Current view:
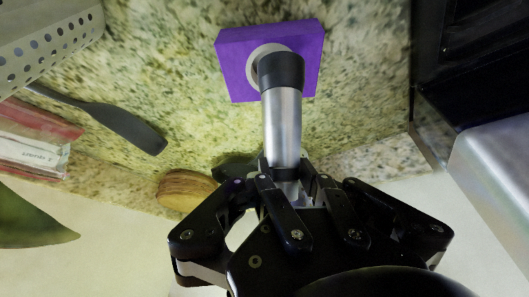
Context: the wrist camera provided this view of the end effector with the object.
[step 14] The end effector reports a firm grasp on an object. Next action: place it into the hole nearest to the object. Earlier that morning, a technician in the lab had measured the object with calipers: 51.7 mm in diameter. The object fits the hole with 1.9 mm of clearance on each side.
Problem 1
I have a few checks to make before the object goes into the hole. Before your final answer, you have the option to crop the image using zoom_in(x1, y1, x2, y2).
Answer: zoom_in(200, 0, 450, 250)
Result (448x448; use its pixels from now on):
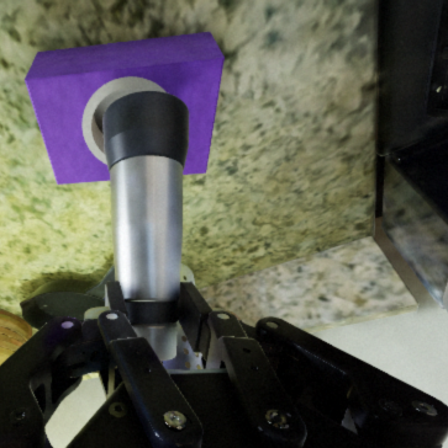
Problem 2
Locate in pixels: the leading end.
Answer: [145, 118]
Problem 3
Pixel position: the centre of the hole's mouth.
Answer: [129, 129]
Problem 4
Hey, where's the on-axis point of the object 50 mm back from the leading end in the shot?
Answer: [146, 198]
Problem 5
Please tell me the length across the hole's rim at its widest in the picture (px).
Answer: 77 px
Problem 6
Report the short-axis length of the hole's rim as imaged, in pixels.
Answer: 74 px
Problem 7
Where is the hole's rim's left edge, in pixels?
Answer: [91, 132]
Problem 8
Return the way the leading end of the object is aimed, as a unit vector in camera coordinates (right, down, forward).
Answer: [0.00, -0.99, 0.10]
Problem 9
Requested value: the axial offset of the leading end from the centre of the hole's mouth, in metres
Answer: 0.030 m
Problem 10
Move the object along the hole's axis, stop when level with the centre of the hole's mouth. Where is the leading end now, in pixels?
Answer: [143, 96]
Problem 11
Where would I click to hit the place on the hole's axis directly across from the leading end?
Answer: [130, 151]
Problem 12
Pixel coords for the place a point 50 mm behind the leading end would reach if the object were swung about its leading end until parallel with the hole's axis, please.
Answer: [149, 167]
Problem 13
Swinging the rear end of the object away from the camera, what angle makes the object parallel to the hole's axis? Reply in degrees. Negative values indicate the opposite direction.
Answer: -32
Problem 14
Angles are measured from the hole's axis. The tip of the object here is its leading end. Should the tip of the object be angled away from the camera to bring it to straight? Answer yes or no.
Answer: yes
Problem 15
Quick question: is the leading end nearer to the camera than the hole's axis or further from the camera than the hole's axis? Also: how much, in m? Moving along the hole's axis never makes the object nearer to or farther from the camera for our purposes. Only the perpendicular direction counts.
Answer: Nearer, 0.022 m
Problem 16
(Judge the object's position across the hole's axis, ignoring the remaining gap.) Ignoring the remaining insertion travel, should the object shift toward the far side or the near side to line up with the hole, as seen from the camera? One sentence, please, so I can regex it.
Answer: It should shift toward the far side.
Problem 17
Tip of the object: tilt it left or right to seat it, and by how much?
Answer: Left by 2°
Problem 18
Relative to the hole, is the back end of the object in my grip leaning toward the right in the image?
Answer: No
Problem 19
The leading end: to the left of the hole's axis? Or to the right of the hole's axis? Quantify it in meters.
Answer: Right, 0.011 m
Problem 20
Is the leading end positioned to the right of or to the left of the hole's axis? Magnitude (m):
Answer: Right, 0.011 m
